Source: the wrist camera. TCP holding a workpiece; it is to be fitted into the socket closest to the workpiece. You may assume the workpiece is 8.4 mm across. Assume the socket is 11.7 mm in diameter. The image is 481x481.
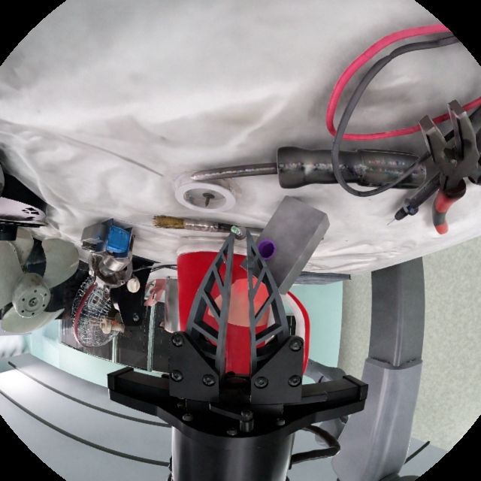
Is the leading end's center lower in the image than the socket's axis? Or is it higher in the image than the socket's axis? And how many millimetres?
3.2 mm higher

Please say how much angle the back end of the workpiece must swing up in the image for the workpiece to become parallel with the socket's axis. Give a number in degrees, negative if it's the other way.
-2

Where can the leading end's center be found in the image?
(242, 234)

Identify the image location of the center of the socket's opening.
(266, 249)

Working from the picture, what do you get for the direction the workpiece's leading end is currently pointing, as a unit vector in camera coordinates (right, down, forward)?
[0.54, 0.32, 0.78]

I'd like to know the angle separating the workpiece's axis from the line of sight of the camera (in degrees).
39

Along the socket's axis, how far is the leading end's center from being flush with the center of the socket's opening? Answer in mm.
24.8 mm

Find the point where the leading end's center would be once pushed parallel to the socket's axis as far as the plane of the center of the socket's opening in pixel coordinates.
(260, 245)

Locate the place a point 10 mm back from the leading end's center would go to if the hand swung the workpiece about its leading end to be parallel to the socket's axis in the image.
(233, 228)

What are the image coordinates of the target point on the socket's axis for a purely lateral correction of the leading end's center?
(249, 238)
